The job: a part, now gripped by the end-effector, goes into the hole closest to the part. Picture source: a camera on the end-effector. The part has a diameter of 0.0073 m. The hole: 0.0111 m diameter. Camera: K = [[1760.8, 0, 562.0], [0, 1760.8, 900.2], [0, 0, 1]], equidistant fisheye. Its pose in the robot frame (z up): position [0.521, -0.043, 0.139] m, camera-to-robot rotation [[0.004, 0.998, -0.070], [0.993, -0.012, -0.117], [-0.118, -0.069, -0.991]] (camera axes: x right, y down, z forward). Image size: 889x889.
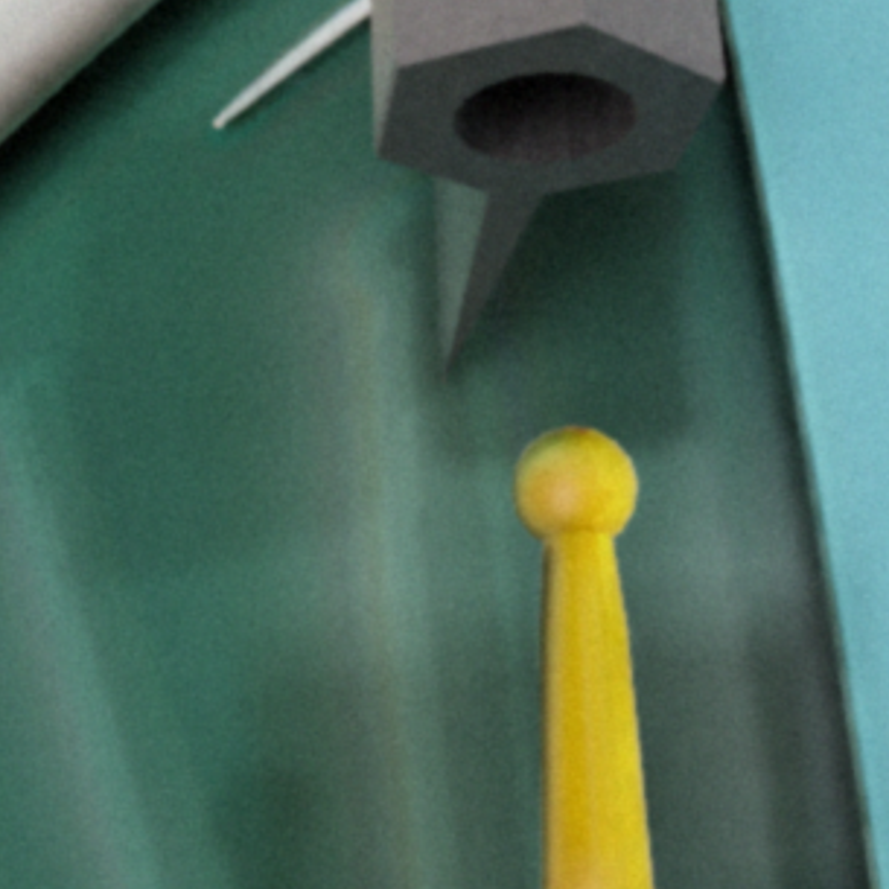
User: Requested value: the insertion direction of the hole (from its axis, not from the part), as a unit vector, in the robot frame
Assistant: [-1.00, -0.06, 0.00]

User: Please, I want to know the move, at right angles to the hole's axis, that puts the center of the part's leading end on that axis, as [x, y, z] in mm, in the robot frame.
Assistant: [0.0, -0.1, 1.6]

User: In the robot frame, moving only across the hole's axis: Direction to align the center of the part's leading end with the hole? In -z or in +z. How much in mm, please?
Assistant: 2 mm +z

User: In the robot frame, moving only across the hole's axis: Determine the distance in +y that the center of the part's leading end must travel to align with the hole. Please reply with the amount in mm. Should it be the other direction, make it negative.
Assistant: 0

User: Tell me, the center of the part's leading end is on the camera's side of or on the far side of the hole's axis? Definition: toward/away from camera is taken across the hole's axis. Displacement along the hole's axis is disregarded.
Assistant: Far side

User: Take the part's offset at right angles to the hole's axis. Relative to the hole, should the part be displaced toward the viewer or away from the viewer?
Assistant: Toward the viewer

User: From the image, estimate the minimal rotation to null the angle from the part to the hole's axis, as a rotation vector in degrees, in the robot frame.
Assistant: [0, -3, 1]

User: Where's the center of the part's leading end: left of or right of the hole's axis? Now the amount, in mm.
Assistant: 0 mm

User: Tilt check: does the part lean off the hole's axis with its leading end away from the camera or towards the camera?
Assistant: Towards

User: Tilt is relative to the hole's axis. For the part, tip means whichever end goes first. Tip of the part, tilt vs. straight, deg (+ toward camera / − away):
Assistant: 3°
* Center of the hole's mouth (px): (545,119)
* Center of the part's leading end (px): (570,428)
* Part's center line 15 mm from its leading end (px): (585,685)
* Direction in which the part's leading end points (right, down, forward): [-0.06, -1.00, 0.03]
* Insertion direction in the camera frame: [-0.06, -1.00, 0.08]
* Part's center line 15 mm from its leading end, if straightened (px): (587,683)
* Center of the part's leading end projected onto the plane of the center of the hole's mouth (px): (550,132)
